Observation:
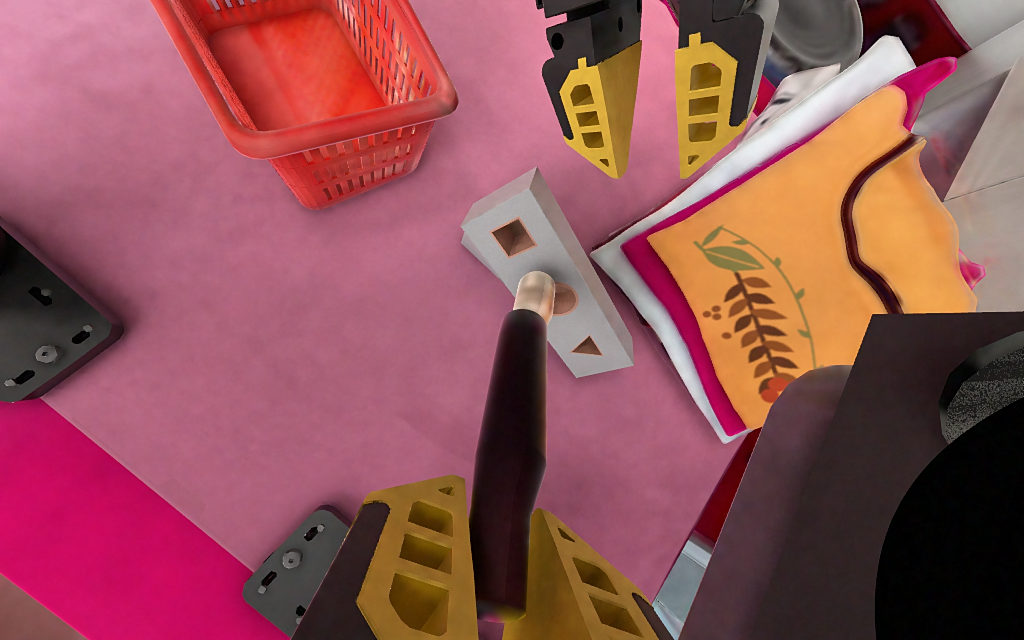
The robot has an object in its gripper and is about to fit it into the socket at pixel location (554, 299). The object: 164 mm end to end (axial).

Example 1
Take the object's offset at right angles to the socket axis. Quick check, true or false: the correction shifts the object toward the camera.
False
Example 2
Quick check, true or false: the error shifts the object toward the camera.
True
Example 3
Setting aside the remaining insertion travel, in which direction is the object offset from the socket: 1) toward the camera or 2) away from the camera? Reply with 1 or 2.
1
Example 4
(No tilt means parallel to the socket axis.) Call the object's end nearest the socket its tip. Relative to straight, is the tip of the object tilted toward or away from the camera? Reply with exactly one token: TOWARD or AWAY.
AWAY
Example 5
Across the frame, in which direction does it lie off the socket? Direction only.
left
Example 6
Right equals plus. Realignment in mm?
13 mm
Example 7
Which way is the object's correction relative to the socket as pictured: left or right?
Right
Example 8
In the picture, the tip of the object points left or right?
left
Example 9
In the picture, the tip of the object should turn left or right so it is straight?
right
